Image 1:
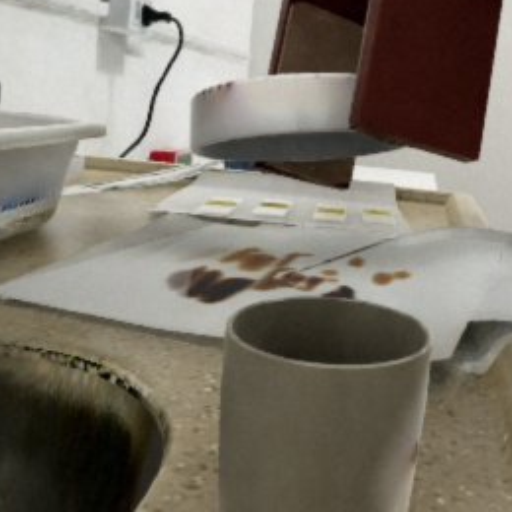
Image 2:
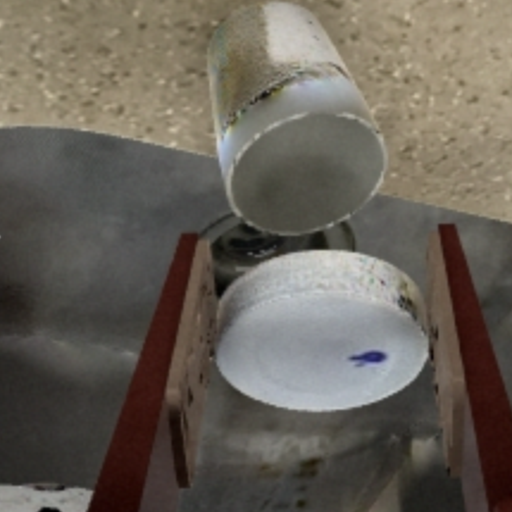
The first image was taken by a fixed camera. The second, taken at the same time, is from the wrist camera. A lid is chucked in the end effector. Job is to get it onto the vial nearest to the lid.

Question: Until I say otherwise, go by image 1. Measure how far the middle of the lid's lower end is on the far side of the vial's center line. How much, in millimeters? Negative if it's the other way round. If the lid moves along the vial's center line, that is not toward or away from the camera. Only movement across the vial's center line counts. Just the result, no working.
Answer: +2
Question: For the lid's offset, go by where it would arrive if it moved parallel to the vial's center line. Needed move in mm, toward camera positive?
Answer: 2 mm
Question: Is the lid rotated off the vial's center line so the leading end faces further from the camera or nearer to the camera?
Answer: Nearer
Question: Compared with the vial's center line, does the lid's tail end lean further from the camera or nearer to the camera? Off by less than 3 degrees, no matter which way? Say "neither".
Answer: Further
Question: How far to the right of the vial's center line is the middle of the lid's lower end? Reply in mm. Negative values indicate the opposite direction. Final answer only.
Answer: -8
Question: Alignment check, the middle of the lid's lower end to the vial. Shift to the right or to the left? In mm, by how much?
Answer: 8 mm right
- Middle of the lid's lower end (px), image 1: [306, 148]
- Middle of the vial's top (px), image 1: [330, 325]
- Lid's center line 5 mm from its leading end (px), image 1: [305, 122]
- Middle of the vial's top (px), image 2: [309, 176]
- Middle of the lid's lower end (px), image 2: [322, 313]
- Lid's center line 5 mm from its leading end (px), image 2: [322, 335]
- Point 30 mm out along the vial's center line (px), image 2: [343, 276]
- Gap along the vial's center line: 33 mm
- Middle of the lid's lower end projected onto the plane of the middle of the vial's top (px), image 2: [288, 200]
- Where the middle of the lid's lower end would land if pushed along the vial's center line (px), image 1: [289, 318]
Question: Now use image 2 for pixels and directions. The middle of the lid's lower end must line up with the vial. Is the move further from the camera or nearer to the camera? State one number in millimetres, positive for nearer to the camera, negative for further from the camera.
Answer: +5
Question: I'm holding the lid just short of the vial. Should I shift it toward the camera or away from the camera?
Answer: I should shift it toward the camera.
